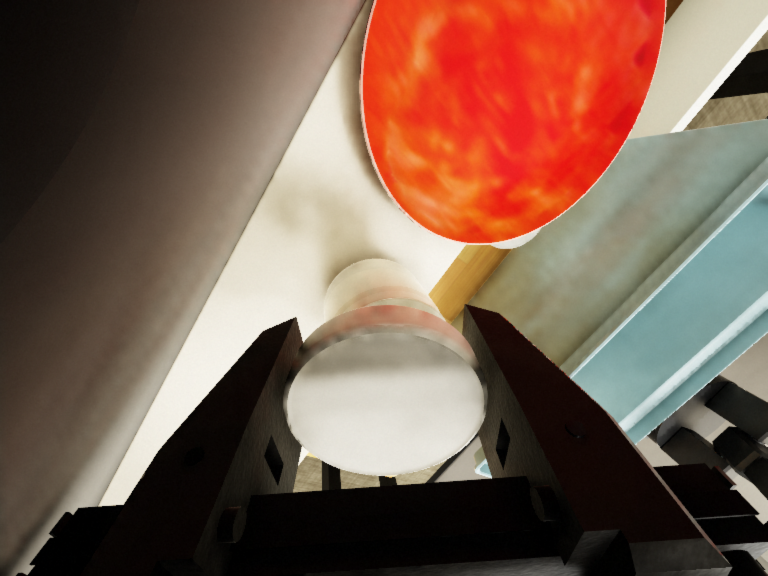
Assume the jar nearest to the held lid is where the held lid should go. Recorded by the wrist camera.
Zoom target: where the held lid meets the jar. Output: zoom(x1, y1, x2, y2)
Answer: zoom(170, 180, 490, 500)
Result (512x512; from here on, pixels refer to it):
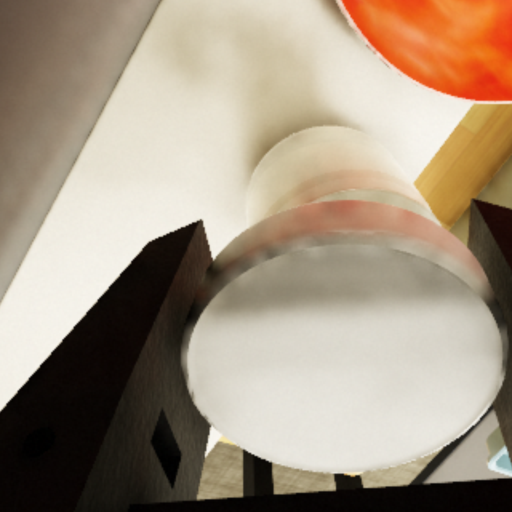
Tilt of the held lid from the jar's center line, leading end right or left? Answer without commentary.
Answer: right
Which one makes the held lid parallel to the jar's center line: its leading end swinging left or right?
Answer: left
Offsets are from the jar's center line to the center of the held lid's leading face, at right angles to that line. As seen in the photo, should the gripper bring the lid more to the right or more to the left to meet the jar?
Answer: It should bring it more to the right.
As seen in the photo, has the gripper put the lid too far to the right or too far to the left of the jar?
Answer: It has put it too far to the left.
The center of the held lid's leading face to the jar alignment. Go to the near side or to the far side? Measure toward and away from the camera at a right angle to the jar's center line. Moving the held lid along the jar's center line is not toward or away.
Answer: far side
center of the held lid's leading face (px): [344, 327]
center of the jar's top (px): [354, 279]
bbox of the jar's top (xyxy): [252, 189, 449, 357]
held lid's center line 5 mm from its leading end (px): [345, 352]
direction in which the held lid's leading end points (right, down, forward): [-0.02, -0.44, 0.90]
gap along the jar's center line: 18.1 mm
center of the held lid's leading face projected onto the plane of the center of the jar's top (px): [324, 258]
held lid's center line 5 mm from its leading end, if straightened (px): [351, 352]
